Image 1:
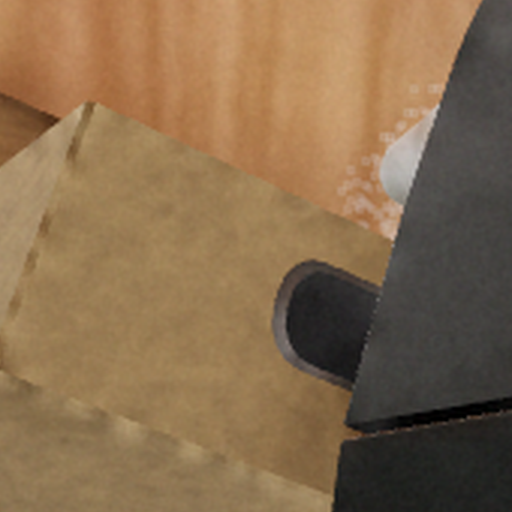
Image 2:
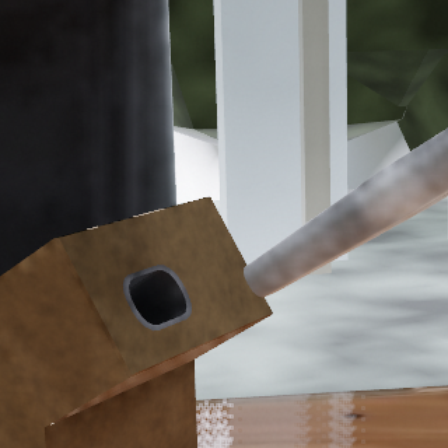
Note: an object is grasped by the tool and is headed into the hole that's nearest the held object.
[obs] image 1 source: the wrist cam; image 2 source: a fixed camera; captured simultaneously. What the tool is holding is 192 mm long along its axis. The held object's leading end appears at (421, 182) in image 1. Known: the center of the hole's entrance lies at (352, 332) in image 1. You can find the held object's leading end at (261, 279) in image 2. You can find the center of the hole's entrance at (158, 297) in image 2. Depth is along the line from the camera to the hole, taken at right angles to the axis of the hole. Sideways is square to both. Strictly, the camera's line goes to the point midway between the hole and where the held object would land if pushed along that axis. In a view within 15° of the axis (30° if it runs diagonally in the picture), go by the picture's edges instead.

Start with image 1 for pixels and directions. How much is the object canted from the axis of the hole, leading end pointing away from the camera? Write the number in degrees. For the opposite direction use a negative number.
1
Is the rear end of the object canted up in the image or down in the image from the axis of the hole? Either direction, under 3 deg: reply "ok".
ok
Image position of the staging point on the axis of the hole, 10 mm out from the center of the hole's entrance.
(419, 290)
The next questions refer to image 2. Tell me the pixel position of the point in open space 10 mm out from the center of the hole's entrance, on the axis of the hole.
(200, 270)
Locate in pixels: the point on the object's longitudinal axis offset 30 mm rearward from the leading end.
(405, 189)
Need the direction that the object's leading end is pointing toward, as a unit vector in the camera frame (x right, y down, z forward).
[-0.70, 0.42, 0.58]
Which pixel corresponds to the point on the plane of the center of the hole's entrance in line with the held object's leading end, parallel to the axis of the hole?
(192, 320)
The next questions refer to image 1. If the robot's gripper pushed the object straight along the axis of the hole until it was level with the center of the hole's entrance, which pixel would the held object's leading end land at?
(316, 251)
